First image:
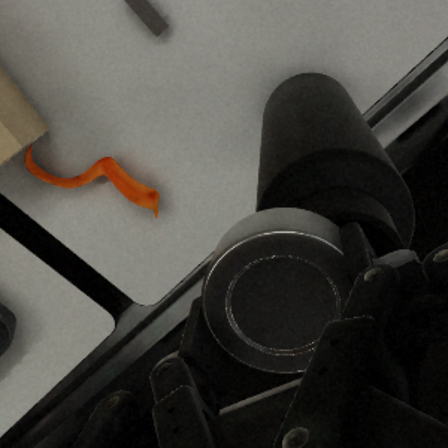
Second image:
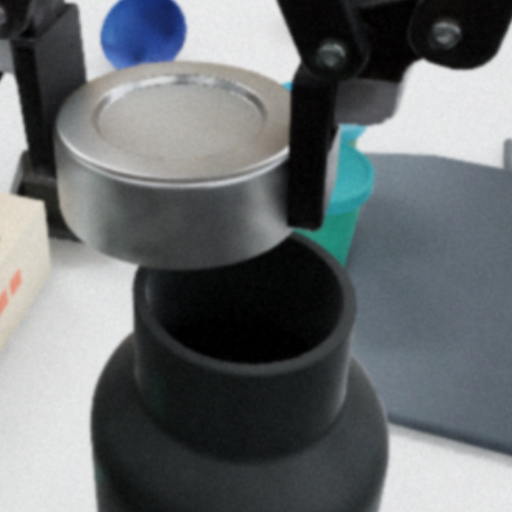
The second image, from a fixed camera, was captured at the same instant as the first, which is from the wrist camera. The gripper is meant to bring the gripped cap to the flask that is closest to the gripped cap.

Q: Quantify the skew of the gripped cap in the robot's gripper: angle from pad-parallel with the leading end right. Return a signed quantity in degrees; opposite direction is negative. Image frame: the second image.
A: 0
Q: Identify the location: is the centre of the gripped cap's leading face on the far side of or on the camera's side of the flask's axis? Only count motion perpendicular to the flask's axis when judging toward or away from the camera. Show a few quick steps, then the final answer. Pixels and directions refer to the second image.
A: The second image: leading end at (179, 195), flask at (242, 288)
The first image: leading end at (284, 279), flask at (344, 270)
Let g be the gap along the axis, d the offset away from the second image's camera, and s the offset to the right in the second image
s ≈ -14.6 mm
In the second image it looks 20.1 mm out along the axis: 0.73 g + 0.69 d + 0.04 s = 20.1
In the first image it looks -2.1 mm out along the axis: 0.47 g - 0.76 d - 0.45 s = -2.1
Solving: g = 11.1 mm, d = 18.3 mm
Answer: Far side
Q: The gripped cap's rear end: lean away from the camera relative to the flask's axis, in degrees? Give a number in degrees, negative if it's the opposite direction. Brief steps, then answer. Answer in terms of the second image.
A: If it were straight, the gripped cap would be seen about 52° from end-on
It's seen about 56° from end-on
Its rear end leans 56 - 52 = 4° away from the camera, so its leading end points towards the camera
Answer: 4
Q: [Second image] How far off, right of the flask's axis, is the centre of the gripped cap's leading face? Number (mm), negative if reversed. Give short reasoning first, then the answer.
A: Leading end at (179, 195), flask at (242, 288)
Gap along the axis ≈ 11.1 mm
Pushed straight on, it lands at (179, 231)
Its miss has a component of 64.1 px left
Scale that way ≈ 4.4 px/mm
Offset = 64.1 / 4.4 = 14.6 mm
Answer: -14.6
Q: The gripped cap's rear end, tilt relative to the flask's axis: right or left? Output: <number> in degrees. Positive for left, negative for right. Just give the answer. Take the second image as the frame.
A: 1
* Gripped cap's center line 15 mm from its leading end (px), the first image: (283, 298)
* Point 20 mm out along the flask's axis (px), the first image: (350, 296)
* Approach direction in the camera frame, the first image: [0.05, -0.51, 0.86]
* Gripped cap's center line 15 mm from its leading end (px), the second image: (179, 139)
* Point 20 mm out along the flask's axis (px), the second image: (246, 217)
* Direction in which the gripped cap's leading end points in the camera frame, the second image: [0.07, 0.87, 0.48]
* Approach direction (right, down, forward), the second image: [0.06, 0.84, 0.53]
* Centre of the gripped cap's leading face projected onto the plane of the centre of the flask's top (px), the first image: (284, 265)
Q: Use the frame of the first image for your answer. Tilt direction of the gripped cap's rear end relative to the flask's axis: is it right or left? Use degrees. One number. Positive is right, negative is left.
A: -3
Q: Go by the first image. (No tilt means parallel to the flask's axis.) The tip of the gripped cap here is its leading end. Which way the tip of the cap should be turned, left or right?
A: It should be turned to the left.
